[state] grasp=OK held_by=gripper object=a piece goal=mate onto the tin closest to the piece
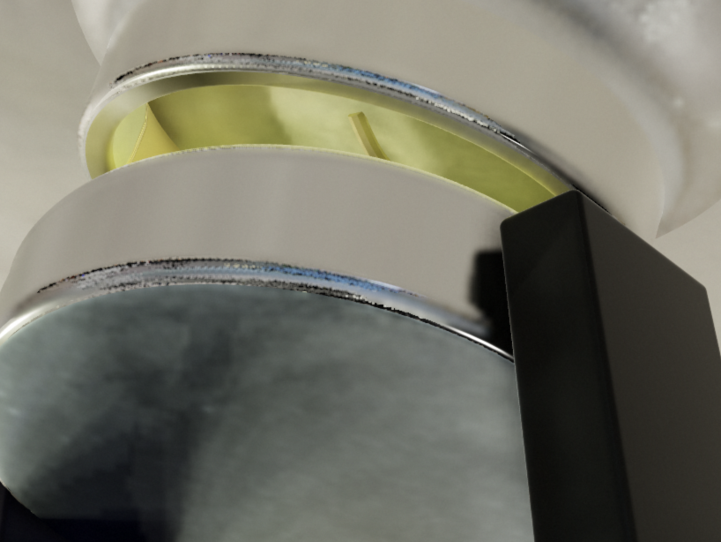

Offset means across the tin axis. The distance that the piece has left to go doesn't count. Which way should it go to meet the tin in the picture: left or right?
Left
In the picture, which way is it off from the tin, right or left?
right
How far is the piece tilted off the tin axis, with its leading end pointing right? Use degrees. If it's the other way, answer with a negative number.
-5
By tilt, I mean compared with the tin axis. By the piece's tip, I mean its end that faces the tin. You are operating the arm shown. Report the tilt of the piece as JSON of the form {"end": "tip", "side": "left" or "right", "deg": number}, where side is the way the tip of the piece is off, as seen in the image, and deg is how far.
{"end": "tip", "side": "left", "deg": 5}
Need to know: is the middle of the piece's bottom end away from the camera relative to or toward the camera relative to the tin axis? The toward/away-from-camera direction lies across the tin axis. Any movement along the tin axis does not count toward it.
away
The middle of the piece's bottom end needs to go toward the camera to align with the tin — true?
yes
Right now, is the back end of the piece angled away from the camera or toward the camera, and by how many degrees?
Toward the camera, 16 degrees
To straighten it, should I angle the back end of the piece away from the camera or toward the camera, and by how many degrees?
Away from the camera, 16 degrees
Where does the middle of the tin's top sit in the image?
(347, 245)
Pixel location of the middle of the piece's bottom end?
(318, 376)
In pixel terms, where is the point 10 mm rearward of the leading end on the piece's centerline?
(301, 462)
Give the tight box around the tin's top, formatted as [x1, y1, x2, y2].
[73, 61, 641, 367]
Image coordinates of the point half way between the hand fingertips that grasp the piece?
(289, 325)
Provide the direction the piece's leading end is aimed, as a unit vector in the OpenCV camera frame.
[0.16, -0.74, 0.65]
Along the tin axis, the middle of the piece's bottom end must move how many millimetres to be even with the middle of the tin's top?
12.8 mm
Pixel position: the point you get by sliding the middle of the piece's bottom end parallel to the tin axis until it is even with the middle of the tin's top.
(352, 265)
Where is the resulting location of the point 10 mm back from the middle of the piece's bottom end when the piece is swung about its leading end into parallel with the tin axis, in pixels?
(289, 470)
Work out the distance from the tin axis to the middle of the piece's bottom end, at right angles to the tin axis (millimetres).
4.6 mm
